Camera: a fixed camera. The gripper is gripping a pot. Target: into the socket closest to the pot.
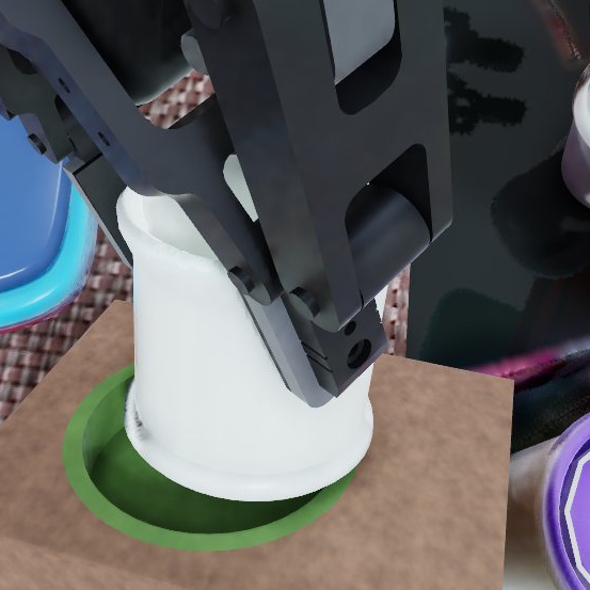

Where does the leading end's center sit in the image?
[249, 415]
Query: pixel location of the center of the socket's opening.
[213, 432]
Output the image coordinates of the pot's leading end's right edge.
[369, 419]
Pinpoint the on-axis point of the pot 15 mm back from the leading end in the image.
[253, 369]
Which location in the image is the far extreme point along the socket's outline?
[216, 354]
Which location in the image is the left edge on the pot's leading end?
[125, 411]
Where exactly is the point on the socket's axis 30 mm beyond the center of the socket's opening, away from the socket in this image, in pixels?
[212, 339]
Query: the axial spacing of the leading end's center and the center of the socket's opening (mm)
2.7
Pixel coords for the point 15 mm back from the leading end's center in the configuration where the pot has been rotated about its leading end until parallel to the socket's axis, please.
[250, 370]
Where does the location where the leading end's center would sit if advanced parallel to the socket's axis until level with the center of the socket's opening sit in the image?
[249, 423]
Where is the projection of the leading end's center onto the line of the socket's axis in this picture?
[213, 424]
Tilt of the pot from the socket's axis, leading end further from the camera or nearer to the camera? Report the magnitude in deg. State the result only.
2° nearer
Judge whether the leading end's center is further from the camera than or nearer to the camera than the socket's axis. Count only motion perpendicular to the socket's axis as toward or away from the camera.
further
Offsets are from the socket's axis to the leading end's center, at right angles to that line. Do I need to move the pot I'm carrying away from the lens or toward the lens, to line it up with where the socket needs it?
I need to move it toward the lens.
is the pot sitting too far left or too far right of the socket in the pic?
too far right
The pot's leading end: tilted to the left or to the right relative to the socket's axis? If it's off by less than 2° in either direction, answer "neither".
left
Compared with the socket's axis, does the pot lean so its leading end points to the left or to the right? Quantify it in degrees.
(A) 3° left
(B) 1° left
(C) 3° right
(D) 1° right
A
